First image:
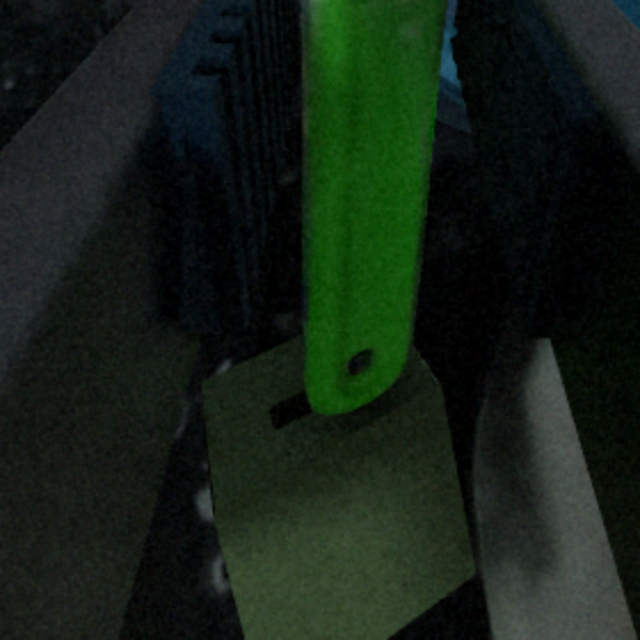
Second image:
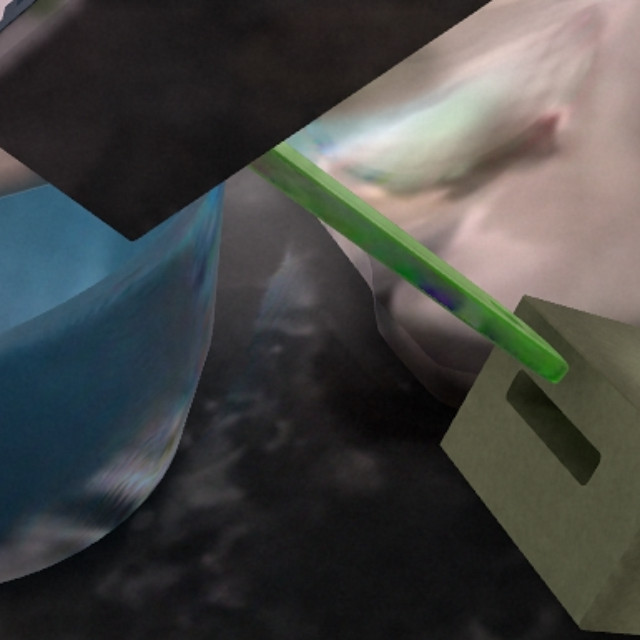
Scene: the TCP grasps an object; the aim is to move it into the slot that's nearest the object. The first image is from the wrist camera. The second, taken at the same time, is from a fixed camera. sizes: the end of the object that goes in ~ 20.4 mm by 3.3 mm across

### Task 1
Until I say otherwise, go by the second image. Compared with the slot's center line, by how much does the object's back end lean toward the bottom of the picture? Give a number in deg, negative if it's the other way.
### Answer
-17
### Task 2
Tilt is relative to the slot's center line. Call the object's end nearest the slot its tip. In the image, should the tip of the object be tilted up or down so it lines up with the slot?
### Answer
up
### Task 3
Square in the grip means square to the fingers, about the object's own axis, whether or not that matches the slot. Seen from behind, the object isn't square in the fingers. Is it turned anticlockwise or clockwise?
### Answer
anticlockwise
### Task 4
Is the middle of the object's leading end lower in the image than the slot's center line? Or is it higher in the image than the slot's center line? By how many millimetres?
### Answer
9 mm higher
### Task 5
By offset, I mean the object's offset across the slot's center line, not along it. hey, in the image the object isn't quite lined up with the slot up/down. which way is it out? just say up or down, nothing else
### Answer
up
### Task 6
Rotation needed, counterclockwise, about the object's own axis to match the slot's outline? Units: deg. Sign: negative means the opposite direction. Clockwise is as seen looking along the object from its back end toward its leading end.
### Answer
-3
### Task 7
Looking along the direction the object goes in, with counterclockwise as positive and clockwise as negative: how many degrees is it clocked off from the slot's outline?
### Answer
3°
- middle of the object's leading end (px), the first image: (358, 398)
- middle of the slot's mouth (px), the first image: (328, 389)
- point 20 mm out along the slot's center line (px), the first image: (307, 296)
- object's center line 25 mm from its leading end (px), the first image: (363, 294)
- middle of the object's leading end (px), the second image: (549, 360)
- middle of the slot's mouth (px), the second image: (551, 425)
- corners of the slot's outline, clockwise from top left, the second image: (520, 366), (603, 456), (584, 488), (503, 396)
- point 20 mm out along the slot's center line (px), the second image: (440, 402)
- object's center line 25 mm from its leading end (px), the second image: (426, 270)
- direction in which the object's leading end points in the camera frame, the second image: [0.70, 0.47, 0.53]
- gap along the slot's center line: 3 mm
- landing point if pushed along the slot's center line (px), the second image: (564, 364)
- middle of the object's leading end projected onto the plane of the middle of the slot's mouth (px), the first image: (361, 412)
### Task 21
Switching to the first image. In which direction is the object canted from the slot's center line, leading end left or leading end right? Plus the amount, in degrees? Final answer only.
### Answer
10° left
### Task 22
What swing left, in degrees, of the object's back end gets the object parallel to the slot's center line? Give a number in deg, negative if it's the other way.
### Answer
10
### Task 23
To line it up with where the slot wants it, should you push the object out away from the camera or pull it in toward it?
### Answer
Push out
